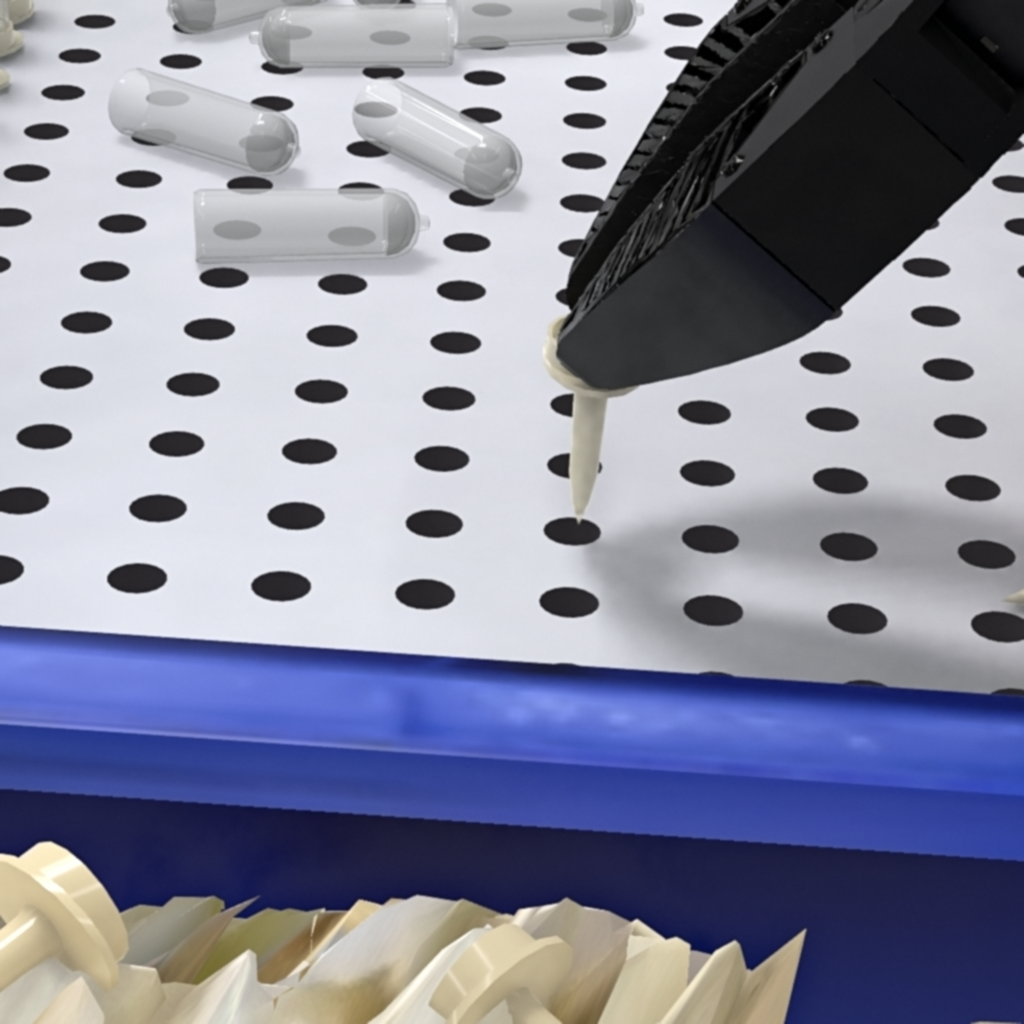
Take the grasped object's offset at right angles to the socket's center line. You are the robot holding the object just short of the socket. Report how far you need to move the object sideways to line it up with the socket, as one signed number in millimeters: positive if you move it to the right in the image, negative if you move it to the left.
-1 mm

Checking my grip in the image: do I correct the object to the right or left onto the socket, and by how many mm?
Left, 1 mm

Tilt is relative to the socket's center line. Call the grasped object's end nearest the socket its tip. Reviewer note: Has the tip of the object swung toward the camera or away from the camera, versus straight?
The tip has swung 3° away from the camera.

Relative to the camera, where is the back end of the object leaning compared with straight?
Toward the camera

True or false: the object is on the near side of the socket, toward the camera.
True

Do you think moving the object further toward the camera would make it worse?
Yes

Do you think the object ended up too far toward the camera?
Yes

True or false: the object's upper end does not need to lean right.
true

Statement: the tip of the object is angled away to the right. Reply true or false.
false
